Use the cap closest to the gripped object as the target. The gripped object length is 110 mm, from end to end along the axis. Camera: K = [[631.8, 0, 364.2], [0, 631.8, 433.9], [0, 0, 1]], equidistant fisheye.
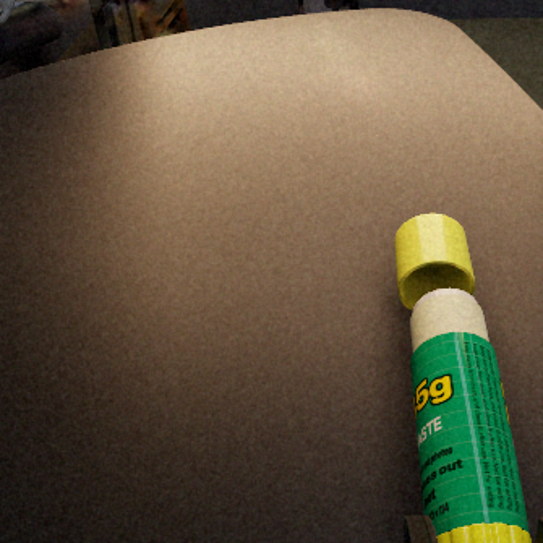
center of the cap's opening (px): (436, 289)
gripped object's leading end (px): (445, 312)
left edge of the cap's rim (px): (401, 294)
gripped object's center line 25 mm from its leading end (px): (453, 362)
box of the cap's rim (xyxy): [401, 264, 472, 313]
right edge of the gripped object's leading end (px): (478, 307)
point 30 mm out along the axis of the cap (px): (444, 349)
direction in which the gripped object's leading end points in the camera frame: [-0.03, -0.82, 0.58]
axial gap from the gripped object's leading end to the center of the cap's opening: 14 mm
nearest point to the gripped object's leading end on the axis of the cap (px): (440, 317)
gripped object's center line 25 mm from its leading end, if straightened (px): (452, 365)
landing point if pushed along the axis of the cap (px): (441, 285)
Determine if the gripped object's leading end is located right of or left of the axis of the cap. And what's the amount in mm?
2 mm right
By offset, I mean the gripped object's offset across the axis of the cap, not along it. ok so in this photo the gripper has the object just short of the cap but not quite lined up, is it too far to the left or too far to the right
too far to the right
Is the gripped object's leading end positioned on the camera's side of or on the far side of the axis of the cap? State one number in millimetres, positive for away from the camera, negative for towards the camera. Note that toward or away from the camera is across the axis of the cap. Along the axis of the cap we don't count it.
-2
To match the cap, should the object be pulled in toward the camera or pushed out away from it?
Pushed out
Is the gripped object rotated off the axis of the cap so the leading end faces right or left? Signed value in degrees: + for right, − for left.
-1
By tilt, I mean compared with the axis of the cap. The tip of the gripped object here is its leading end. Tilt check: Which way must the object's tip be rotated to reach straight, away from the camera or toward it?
The tip must be rotated 3° toward the camera.
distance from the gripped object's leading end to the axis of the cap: 3 mm
